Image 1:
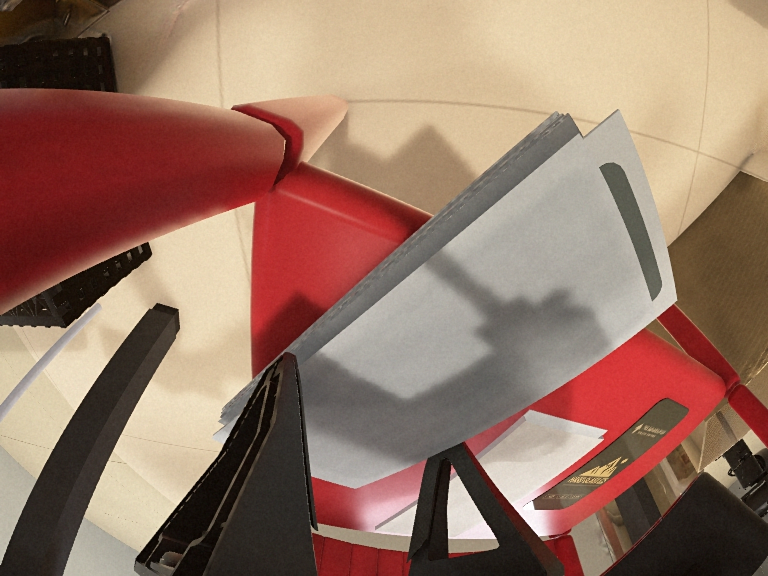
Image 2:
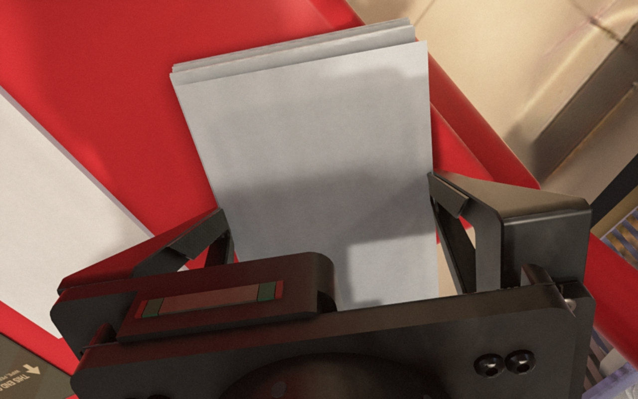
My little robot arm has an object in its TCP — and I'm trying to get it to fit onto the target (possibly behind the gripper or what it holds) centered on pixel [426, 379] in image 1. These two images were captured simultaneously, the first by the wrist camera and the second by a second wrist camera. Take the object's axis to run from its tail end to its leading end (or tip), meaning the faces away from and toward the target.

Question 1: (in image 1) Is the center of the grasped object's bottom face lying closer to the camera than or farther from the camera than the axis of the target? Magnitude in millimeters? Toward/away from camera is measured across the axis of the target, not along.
5 mm closer

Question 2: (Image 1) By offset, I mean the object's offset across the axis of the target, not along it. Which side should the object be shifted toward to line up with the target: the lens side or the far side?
the far side

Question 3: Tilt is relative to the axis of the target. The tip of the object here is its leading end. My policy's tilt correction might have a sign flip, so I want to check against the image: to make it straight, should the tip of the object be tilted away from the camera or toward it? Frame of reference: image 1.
The tip should be tilted away from the camera.

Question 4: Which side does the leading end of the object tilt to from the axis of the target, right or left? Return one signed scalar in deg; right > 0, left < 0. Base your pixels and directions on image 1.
-0.9

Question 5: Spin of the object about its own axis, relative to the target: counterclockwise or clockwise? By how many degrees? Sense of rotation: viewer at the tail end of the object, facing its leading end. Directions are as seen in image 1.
0.2° counterclockwise
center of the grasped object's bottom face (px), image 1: (439, 387)
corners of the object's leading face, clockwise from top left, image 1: (212, 434), (617, 108), (676, 298), (355, 485)
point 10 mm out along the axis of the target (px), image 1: (429, 400)
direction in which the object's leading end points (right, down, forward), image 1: [-0.07, -0.61, 0.79]
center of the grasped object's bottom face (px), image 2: (338, 263)
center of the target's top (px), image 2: (329, 240)
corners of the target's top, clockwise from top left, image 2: (167, 76), (416, 25), (426, 338), (277, 368)
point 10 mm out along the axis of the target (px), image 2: (332, 256)
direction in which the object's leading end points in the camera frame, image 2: [-0.01, -0.57, 0.82]
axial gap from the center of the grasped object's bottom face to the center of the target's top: 9 mm
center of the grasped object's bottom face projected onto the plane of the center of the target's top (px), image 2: (335, 249)
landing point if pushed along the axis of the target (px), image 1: (435, 369)
